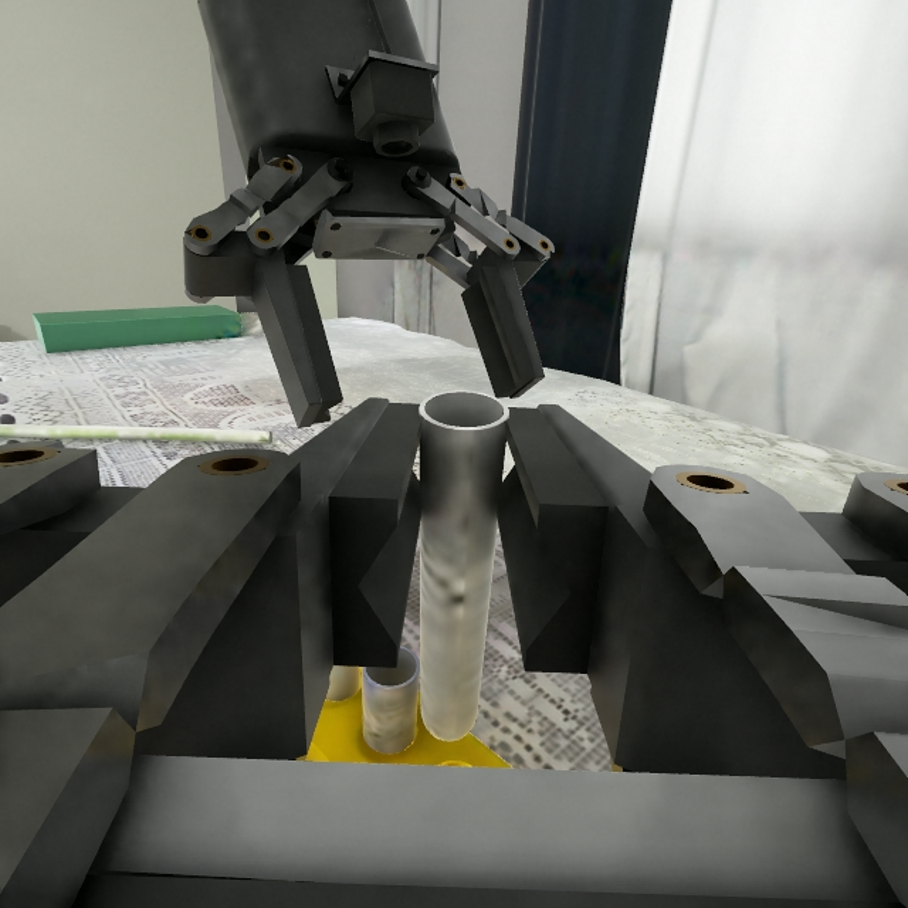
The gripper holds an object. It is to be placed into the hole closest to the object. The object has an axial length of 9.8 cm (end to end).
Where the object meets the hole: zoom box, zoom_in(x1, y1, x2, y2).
zoom_in(280, 548, 640, 908)
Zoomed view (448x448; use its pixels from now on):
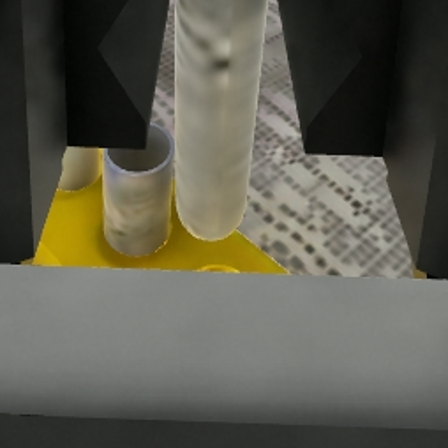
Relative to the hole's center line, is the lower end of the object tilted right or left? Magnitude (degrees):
0°
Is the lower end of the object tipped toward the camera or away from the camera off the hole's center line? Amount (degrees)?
away, 8°
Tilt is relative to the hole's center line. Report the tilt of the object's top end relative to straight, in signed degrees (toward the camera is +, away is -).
+8°
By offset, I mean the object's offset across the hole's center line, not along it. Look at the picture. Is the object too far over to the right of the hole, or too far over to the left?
left
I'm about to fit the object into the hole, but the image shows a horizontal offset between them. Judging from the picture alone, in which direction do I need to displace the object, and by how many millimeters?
Right, 3.1 mm.
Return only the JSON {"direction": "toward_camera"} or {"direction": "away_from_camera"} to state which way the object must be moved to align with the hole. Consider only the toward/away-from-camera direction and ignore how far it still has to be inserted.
{"direction": "toward_camera"}
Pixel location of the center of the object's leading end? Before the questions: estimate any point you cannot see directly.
(210, 216)
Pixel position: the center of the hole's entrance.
(218, 298)
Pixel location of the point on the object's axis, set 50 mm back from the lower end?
(218, 56)
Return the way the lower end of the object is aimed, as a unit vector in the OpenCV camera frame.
[-0.04, 0.86, 0.51]
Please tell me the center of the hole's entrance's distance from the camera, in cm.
17.8 cm
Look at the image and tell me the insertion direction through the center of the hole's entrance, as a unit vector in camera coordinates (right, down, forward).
[-0.05, 0.92, 0.39]
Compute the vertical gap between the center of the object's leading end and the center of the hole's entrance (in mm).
17.8 mm
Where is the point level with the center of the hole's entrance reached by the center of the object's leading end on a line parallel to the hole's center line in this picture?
(206, 270)
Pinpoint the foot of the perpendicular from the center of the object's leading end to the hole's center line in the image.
(222, 243)
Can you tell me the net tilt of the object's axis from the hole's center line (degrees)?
8°
